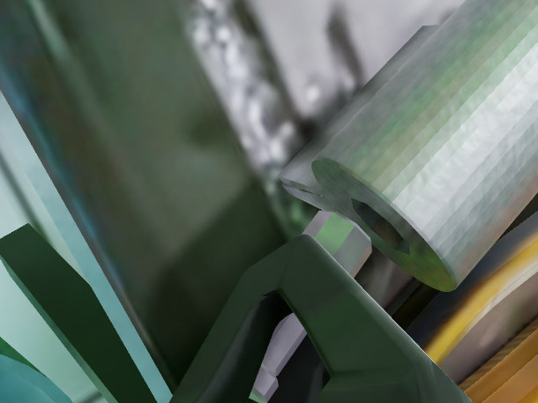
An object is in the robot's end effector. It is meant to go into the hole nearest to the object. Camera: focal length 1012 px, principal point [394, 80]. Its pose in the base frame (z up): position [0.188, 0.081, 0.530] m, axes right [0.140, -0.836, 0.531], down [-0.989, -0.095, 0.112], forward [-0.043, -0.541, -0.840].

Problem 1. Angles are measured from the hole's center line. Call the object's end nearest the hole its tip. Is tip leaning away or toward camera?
away
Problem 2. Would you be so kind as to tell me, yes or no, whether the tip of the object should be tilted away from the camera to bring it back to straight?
No
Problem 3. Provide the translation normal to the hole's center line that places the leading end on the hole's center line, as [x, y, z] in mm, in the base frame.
[-0.8, -0.9, 5.9]
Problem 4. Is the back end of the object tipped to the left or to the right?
right
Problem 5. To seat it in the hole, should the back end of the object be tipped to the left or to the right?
left
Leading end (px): [347, 228]
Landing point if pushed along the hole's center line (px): [360, 214]
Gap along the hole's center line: 3.4 mm
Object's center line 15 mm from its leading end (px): [300, 294]
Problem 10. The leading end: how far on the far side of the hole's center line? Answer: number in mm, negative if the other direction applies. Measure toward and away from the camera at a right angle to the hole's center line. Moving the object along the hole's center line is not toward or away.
4.4
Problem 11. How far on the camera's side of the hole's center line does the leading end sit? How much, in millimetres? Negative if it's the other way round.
-4.4
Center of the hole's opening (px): [380, 226]
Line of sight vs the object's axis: 72.7 deg
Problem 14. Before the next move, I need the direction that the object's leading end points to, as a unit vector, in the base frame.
[0.77, -0.62, -0.15]
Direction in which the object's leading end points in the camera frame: [0.54, -0.72, 0.43]
